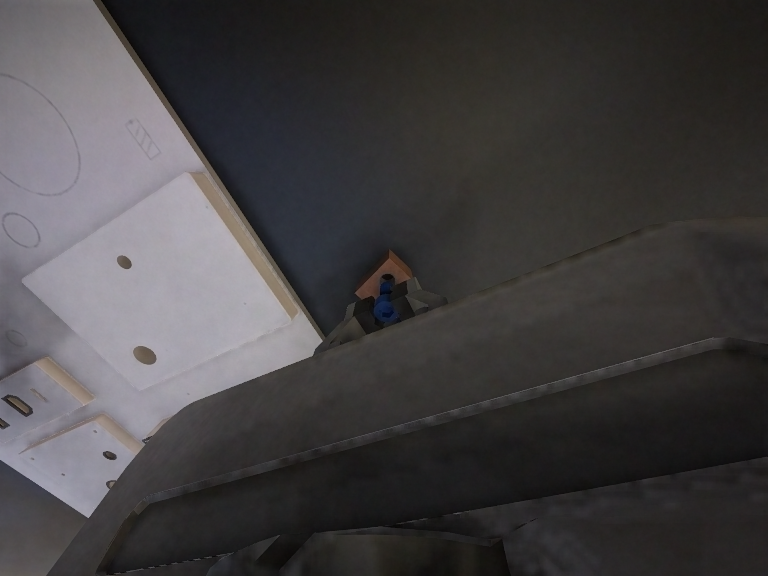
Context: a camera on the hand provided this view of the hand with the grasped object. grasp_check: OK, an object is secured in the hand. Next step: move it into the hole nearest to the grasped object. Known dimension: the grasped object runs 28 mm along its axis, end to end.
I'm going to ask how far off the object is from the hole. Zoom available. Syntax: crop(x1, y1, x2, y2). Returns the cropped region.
crop(330, 240, 430, 340)
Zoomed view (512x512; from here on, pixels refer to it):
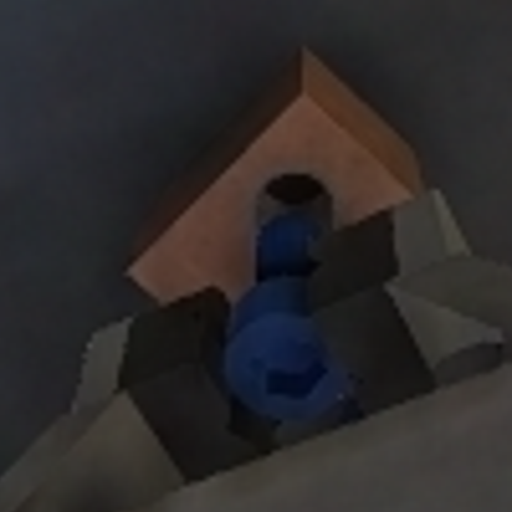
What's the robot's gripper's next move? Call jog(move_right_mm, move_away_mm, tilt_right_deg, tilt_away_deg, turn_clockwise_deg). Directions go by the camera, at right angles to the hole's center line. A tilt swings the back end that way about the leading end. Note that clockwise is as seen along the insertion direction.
jog(0.0, -3.3, 0, -6, 0)
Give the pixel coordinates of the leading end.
[291, 243]
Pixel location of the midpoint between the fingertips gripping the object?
[294, 305]
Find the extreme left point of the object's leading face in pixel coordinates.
[256, 241]
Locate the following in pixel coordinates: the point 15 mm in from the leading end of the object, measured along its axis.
[287, 305]
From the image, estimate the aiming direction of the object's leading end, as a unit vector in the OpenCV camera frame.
[0.04, -0.46, 0.89]
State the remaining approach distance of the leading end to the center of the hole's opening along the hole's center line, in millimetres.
1.7 mm
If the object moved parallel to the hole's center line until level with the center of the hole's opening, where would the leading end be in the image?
[291, 237]
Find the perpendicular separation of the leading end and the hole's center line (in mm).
3.3 mm
